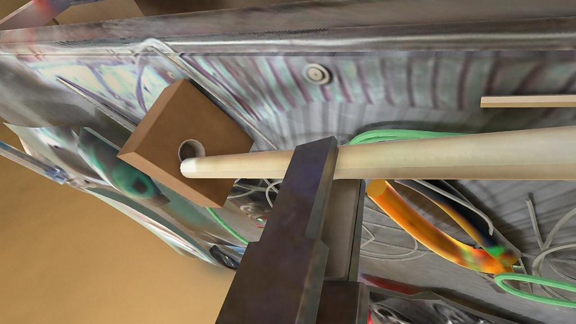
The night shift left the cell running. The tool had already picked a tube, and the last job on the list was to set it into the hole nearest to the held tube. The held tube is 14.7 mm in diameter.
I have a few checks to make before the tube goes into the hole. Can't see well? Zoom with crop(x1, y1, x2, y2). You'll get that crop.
crop(140, 110, 250, 220)
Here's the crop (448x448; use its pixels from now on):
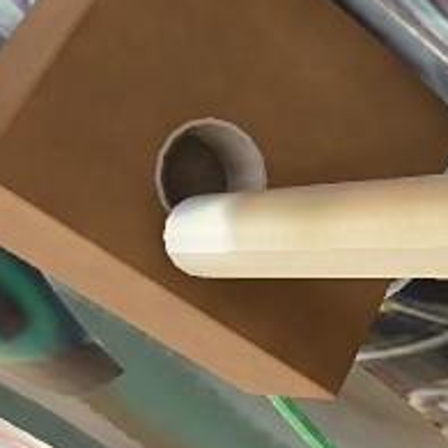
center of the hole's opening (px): (213, 178)
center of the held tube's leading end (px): (200, 235)
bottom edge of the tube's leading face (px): (206, 276)
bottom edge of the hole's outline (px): (221, 233)
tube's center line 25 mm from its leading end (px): (276, 232)
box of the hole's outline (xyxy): [161, 123, 261, 232]
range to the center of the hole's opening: 23.8 cm
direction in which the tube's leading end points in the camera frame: [-0.74, 0.03, 0.67]
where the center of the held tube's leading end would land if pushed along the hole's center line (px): (194, 236)
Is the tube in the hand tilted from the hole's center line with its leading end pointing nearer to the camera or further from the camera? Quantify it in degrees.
1 deg nearer
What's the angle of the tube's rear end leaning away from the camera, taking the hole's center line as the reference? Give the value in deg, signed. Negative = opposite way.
1
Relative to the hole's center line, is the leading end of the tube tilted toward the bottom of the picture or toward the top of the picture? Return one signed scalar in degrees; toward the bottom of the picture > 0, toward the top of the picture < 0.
-2
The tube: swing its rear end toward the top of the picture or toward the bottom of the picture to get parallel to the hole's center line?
up
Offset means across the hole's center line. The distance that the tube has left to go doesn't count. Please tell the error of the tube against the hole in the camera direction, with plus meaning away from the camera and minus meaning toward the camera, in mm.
-5 mm
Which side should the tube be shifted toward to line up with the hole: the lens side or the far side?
the far side
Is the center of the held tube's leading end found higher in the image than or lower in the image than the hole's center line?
lower
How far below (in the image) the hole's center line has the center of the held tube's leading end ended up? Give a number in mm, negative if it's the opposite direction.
10
